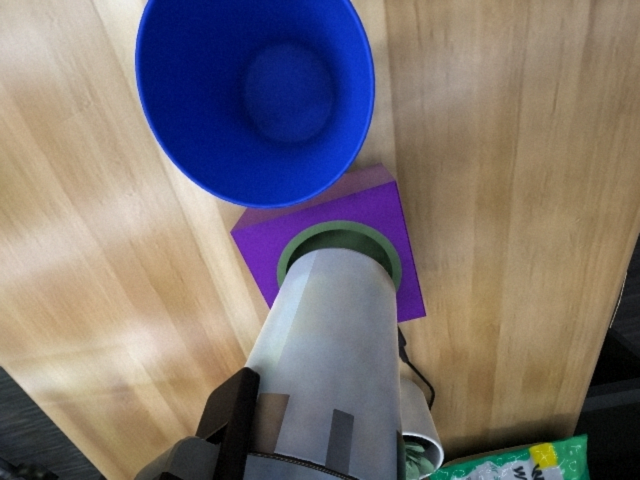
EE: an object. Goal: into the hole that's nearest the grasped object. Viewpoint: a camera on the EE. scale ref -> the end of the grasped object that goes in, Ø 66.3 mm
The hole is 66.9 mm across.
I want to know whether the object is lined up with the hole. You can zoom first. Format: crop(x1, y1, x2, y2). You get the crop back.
crop(100, 100, 480, 480)
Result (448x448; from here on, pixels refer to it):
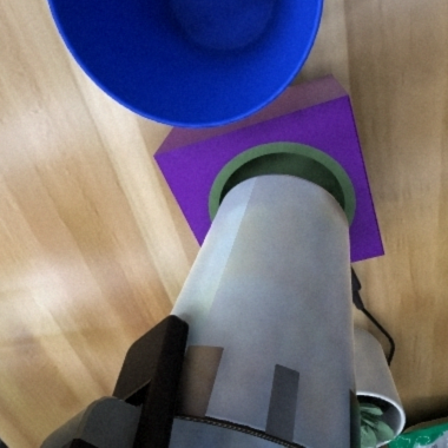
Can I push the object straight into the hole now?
No. Tilt the object's rear end 11 deg right and 10 deg to the near side, pivoting on its leading end. Move the object 0.9 mm to the near side. Then push it straight in.
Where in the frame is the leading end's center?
(283, 220)
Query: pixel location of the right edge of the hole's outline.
(345, 205)
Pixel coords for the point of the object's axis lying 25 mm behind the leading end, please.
(275, 260)
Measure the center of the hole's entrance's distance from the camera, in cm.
18.6 cm
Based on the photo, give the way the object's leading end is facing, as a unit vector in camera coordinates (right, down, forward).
[0.20, -0.59, 0.78]
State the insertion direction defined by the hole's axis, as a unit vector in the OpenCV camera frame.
[0.02, -0.44, 0.90]
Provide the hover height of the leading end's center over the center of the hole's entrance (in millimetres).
9.0 mm
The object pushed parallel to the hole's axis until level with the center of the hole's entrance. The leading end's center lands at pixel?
(282, 211)
